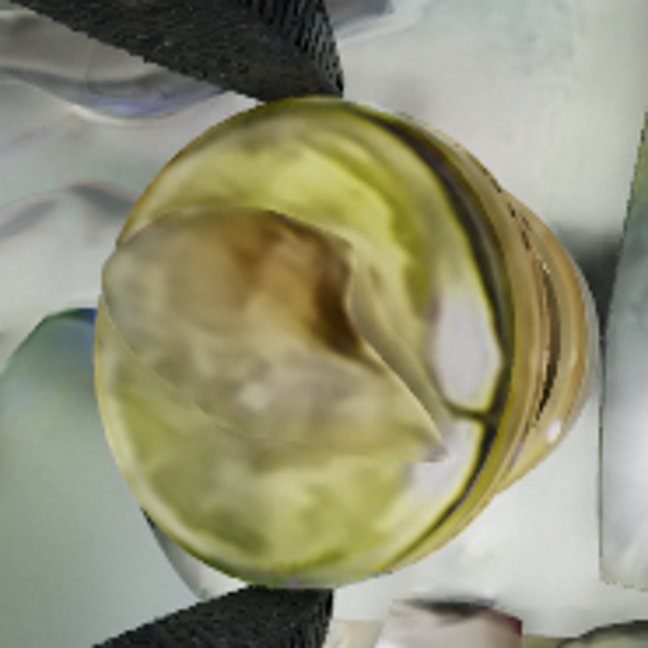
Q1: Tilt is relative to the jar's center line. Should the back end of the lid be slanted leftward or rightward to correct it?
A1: It should be slanted rightward.
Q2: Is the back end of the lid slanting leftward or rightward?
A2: It slants leftward.
